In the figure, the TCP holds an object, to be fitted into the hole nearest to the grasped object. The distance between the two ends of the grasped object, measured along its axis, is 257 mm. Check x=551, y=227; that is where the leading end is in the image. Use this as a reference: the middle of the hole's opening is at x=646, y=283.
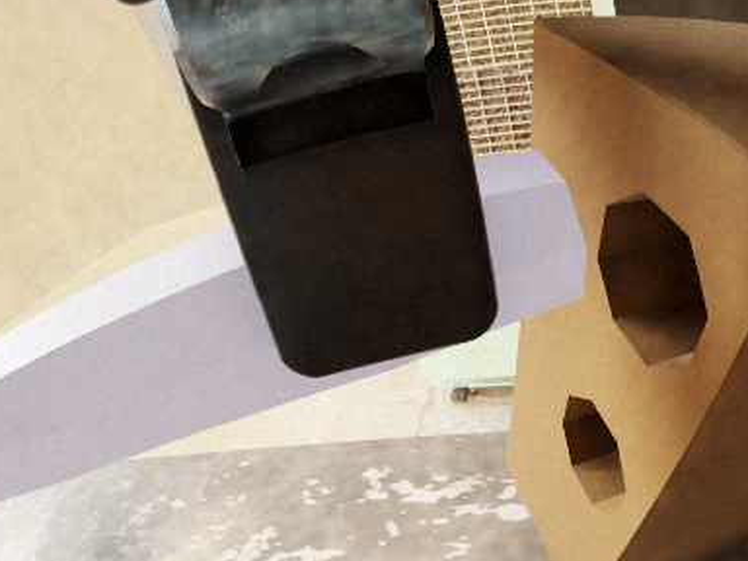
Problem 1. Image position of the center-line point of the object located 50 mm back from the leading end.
x=165, y=351
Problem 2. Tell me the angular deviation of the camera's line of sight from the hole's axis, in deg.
57°
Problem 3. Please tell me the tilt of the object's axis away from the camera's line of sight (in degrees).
70°
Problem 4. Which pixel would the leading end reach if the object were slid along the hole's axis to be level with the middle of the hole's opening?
x=626, y=213
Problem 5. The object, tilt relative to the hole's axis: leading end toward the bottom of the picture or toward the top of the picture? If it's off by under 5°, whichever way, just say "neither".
neither
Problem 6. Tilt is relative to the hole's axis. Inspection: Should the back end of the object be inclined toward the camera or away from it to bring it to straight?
The back end should be inclined 6° toward the camera.
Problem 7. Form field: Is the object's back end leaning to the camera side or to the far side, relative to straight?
The back end leans 6° to the far side.
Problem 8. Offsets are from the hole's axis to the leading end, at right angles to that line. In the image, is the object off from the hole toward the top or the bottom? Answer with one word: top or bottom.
top
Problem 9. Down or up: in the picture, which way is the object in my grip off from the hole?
up
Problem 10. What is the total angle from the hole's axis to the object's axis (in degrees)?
6°
